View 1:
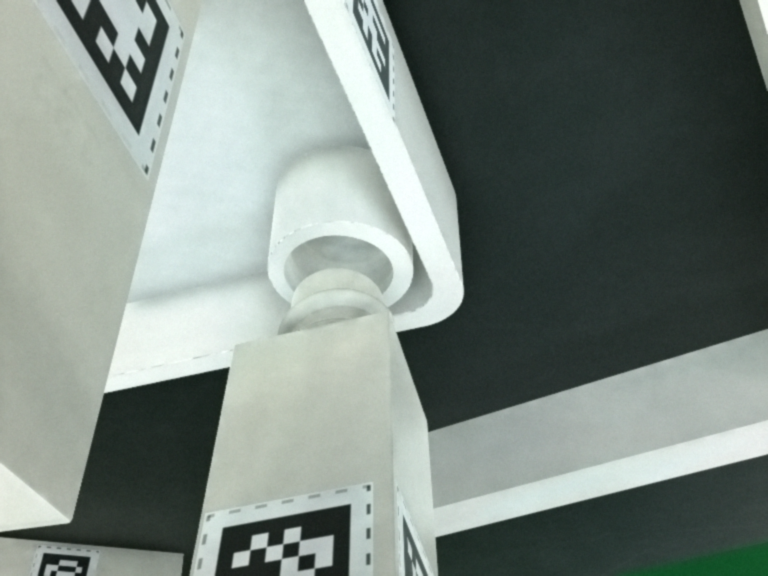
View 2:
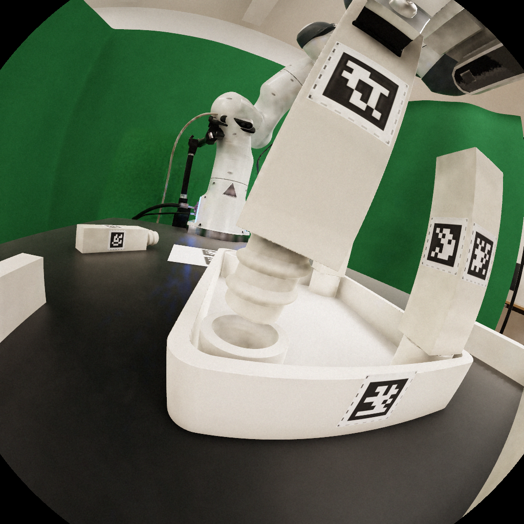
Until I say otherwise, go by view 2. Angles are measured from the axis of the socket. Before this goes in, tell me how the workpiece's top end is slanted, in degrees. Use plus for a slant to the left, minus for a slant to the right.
-12°
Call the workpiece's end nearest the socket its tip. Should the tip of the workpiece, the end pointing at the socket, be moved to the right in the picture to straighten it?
Yes
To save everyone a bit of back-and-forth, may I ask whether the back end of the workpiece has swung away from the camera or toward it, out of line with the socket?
Toward
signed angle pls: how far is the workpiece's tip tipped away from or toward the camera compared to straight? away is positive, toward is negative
+3°
